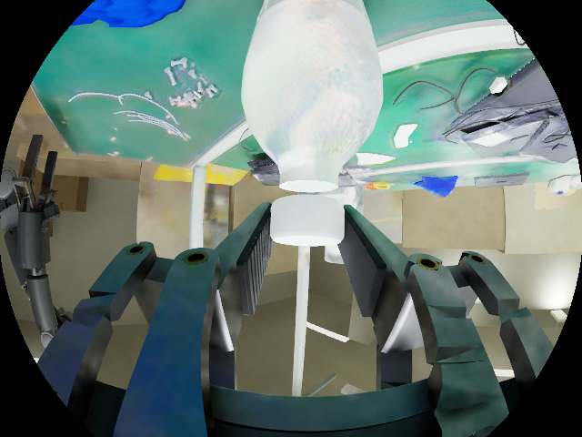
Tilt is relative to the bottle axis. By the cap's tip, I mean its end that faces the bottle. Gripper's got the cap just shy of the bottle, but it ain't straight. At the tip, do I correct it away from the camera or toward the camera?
Toward
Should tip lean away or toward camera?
toward
